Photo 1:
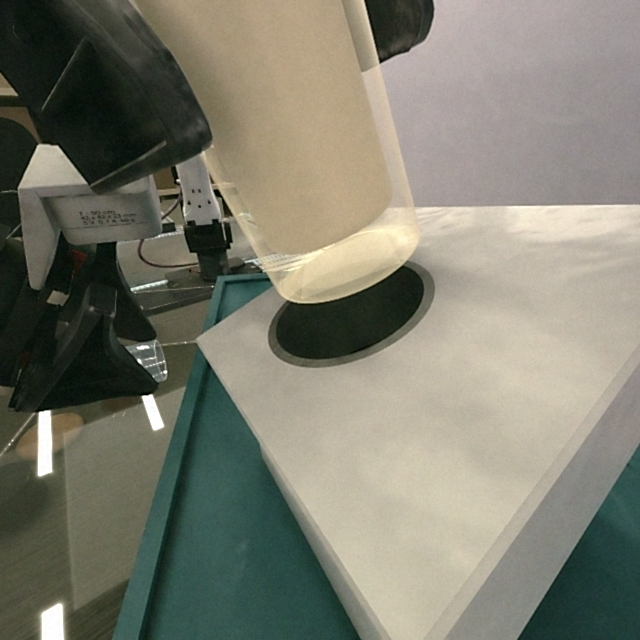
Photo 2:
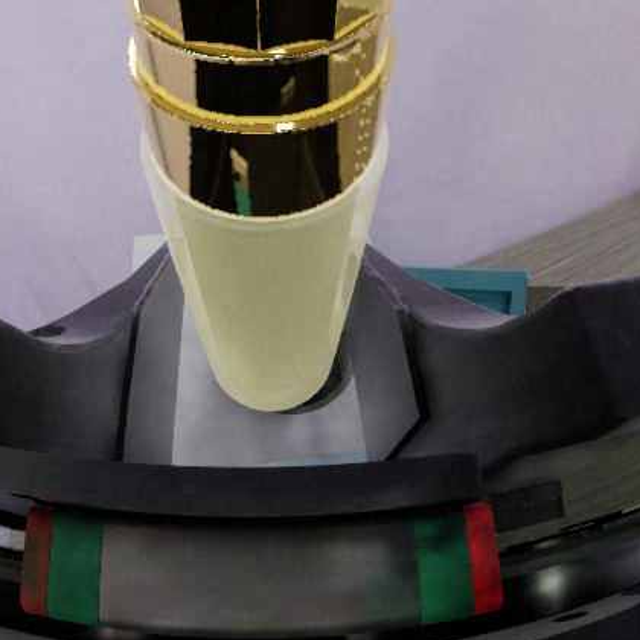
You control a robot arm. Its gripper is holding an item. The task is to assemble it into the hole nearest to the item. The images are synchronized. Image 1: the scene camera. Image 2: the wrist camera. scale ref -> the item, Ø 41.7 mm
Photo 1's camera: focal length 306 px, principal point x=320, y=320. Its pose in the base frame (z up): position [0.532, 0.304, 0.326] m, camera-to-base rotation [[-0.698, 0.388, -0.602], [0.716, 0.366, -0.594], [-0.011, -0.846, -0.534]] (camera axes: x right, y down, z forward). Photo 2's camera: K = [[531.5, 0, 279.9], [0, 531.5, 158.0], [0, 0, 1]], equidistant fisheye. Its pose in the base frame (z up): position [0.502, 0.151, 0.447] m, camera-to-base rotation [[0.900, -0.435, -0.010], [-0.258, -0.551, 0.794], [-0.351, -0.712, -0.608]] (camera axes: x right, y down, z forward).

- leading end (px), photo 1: x=345, y=260
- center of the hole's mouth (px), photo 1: x=344, y=303
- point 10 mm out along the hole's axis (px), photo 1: x=332, y=273
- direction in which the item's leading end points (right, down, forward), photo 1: [0.39, 0.76, 0.52]
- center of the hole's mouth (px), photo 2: x=291, y=351
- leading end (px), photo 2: x=271, y=354
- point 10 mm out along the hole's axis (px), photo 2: x=291, y=341
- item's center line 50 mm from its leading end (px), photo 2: x=269, y=291
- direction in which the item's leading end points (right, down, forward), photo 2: [0.00, 0.65, 0.76]
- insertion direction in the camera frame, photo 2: [0.01, 0.65, 0.76]
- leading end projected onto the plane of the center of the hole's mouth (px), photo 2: x=272, y=362
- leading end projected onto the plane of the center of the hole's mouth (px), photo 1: x=355, y=286
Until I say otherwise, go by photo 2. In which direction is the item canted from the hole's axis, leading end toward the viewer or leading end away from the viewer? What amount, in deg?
away, 1°
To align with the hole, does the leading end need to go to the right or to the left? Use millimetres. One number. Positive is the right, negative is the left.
6.9
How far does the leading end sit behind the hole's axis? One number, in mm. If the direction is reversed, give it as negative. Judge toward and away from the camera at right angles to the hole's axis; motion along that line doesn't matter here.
-4.2
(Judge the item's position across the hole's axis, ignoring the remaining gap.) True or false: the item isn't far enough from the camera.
True
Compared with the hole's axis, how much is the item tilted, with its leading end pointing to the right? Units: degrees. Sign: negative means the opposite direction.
-1
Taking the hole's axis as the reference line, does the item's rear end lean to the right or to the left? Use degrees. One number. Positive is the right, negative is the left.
1
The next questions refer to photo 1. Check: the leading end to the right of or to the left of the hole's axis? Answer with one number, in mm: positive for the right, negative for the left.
4.6
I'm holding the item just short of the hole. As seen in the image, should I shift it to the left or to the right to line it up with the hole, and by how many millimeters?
To the left, 4.6 mm
